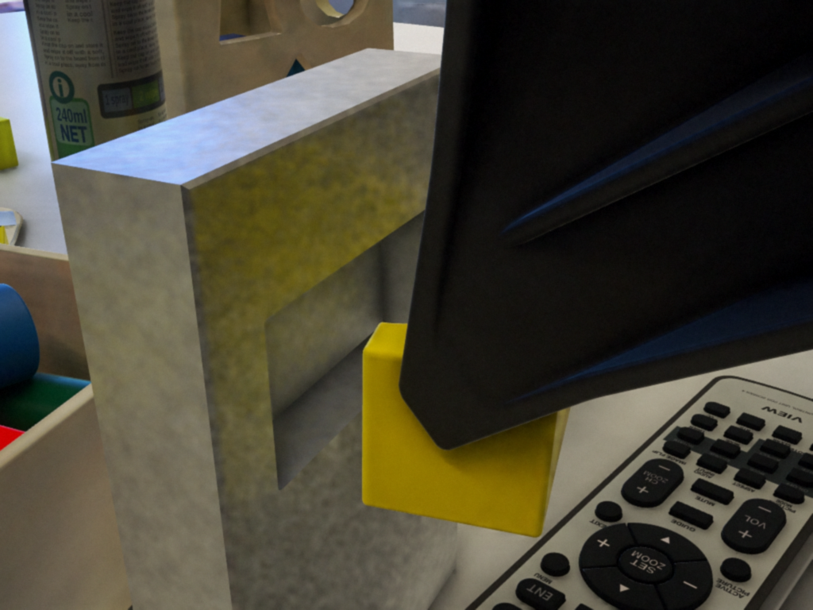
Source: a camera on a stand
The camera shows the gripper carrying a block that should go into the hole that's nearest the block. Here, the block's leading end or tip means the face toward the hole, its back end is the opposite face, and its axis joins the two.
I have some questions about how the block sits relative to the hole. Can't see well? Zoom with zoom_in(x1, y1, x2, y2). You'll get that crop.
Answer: zoom_in(150, 80, 620, 550)
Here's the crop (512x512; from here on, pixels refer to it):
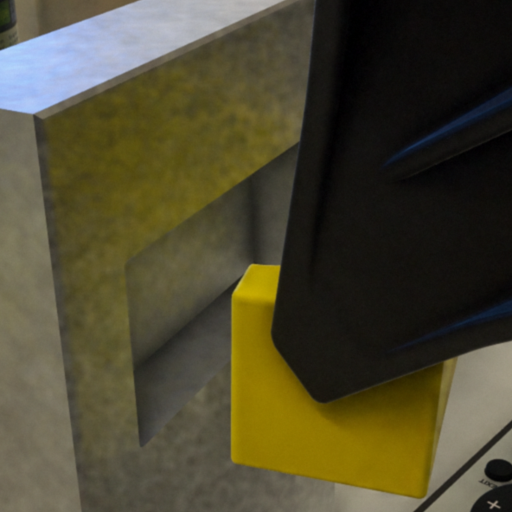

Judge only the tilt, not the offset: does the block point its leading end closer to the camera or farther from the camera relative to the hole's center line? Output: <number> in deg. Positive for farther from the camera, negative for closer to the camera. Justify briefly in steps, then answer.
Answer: If it were straight, the block would be seen about 67° from end-on
It's seen about 77° from end-on
Its back end leans 77 - 67 = 10° farther from the camera, so its leading end points closer to the camera
Answer: -10

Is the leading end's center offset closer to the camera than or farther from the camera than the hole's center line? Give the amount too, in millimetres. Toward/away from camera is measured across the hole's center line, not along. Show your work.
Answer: Leading end at (284, 284), hole at (235, 272)
Gap along the axis ≈ 8.2 mm
Pushed straight in, it lands at (241, 274)
Its miss has a component of 5.9 px farther from the camera
Scale that way ≈ 2.6 px/mm
Offset = 5.9 / 2.6 = 2.3 mm
Answer: farther, 2.3 mm

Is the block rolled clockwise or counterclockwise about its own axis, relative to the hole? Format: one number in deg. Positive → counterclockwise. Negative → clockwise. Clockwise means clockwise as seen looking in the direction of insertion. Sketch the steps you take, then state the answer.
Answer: Across its leading end, its midline runs from (281, 357) to (286, 204)
Matched to the hole, that would run from (281, 358) to (287, 203)
So it's rolled about 1° counterclockwise
Answer: +1

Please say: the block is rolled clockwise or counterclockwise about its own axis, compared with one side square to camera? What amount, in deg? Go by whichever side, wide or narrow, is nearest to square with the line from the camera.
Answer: counterclockwise, 31°

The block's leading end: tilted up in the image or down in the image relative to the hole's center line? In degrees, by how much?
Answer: down, 3°

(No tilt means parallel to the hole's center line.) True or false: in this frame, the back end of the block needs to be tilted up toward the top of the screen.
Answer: False

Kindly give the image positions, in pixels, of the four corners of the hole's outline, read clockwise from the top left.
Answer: (123, 263), (313, 127), (312, 278), (140, 449)

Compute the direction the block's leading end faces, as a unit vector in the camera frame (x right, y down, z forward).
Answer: [-0.96, -0.15, 0.23]

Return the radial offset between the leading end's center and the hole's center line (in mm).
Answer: 2.3 mm
